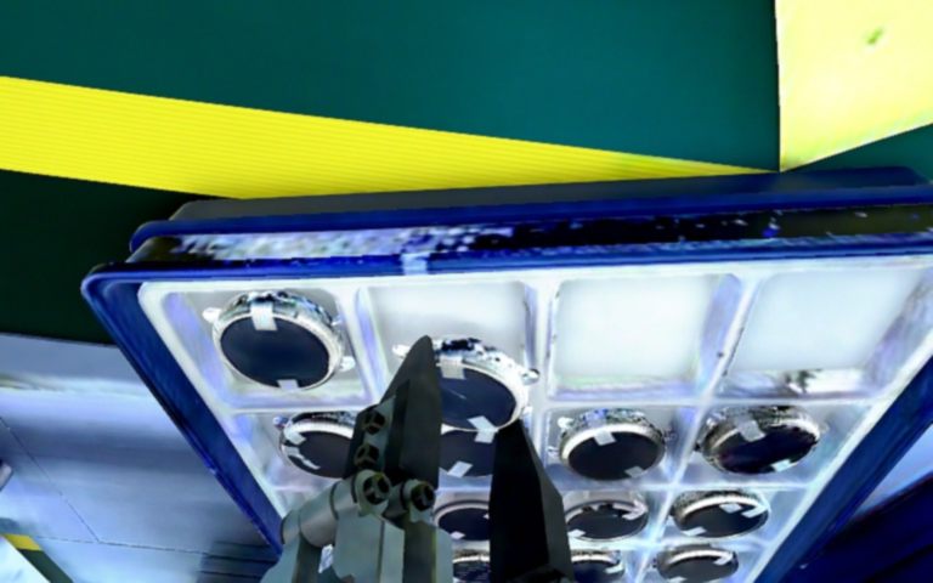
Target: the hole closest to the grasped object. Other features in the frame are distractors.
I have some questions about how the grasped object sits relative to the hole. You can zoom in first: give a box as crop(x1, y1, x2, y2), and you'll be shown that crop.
crop(280, 183, 680, 583)
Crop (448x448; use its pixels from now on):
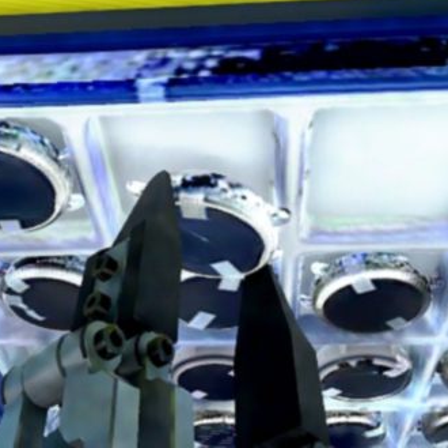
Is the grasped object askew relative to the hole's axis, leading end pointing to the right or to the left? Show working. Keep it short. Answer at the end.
Leading end at (209, 210)
10 mm back along its center line: (203, 236)
If it were straight, that would be at (207, 235)
The difference has a component of 4.6 px to the left
At about 3.27 px/mm, that's 4.6 / 3.27 = 1.4 mm
Its rear end leans asin(1.4 / 10) = 8° that way, so its leading end points to the right
Answer: right
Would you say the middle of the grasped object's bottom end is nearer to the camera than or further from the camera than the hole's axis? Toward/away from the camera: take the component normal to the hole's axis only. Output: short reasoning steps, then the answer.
Leading end at (209, 210), hole at (189, 184)
Gap along the axis ≈ 3.0 mm
Pushed straight in, it lands at (209, 203)
Its miss has a component of 17.2 px further from the camera
Scale that way ≈ 2.11 px/mm
Offset = 17.2 / 2.11 = 8.2 mm
Answer: further
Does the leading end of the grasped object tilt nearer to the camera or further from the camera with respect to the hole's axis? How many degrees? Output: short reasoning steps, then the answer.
Leading end at (209, 210)
10 mm back along its center line: (203, 236)
If it were straight, that would be at (207, 235)
The difference has a component of 1.6 px further from the camera
At about 2.04 px/mm, that's 1.6 / 2.04 = 0.8 mm
Its rear end leans asin(0.8 / 10) = 5° that way, so its leading end points nearer to the camera
Answer: nearer, 5°
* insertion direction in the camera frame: [0.04, -0.66, 0.75]
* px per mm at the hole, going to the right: 3.2
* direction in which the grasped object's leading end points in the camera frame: [0.19, -0.69, 0.69]
